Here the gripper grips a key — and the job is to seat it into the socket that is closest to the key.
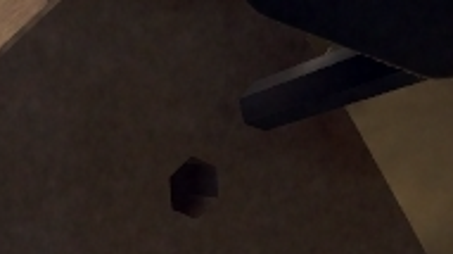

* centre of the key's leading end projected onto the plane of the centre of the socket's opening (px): (233, 105)

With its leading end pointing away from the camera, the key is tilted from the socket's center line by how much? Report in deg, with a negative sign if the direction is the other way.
+5.5

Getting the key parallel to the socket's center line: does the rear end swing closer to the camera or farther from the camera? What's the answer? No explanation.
farther

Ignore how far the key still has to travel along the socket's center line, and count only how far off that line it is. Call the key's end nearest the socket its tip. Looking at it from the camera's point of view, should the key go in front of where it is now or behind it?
front
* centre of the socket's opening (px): (194, 188)
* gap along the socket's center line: 4.4 mm
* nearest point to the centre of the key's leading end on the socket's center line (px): (217, 192)
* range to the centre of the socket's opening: 14.8 cm
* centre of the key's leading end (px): (258, 107)

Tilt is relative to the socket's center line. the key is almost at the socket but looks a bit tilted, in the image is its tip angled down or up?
its tip is angled down.

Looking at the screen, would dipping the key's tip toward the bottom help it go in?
No
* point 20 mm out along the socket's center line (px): (313, 208)
